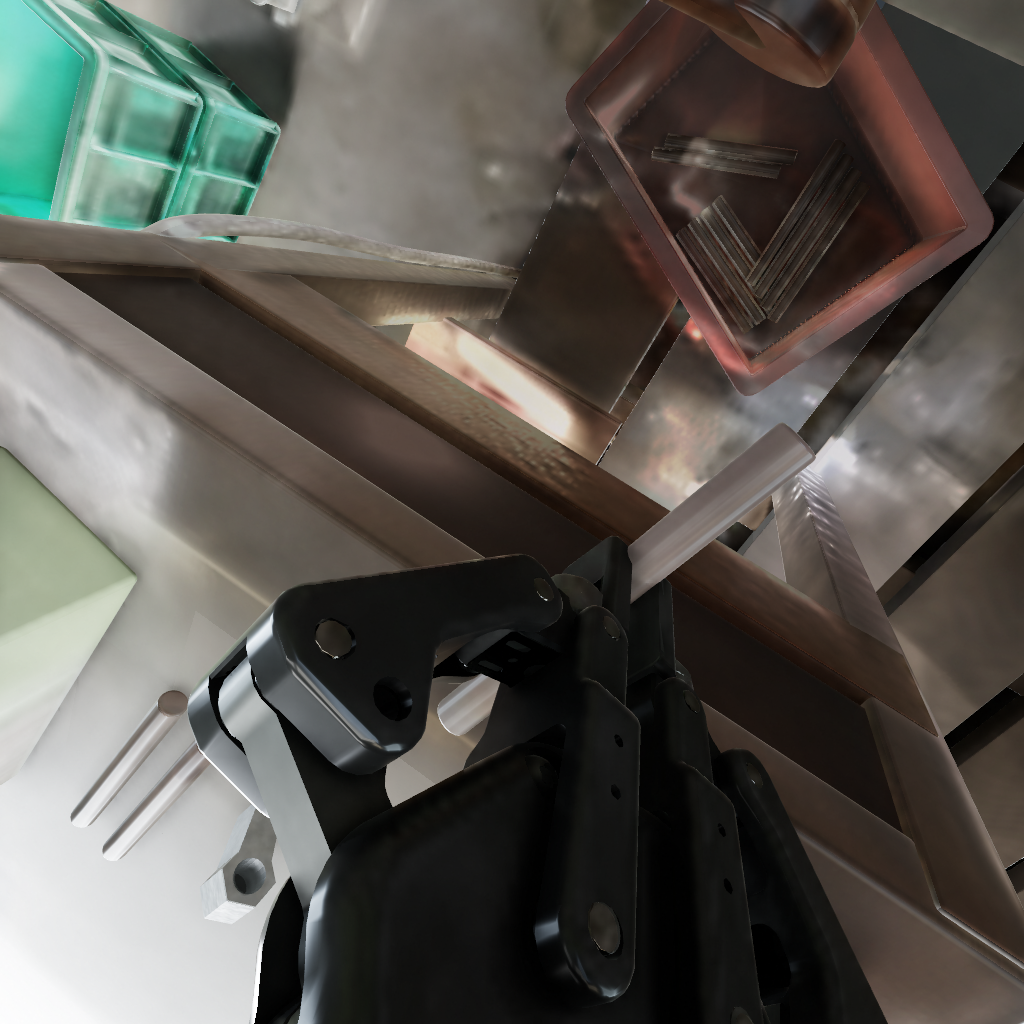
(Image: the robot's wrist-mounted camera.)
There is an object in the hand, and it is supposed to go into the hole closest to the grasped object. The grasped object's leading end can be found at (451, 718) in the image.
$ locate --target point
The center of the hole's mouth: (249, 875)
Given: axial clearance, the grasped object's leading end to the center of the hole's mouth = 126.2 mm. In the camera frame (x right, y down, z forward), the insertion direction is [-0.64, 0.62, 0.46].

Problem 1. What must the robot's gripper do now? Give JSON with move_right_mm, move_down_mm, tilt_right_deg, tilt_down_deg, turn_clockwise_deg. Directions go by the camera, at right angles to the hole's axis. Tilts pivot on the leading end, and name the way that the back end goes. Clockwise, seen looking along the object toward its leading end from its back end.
{"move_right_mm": -5.0, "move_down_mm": 6.2, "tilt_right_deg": -5, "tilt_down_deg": 7, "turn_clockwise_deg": 0}
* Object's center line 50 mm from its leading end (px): (570, 622)
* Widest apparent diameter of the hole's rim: 37 px
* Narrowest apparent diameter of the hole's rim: 32 px
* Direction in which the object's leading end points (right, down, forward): [-0.70, 0.64, 0.32]
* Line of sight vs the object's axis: 54.7°
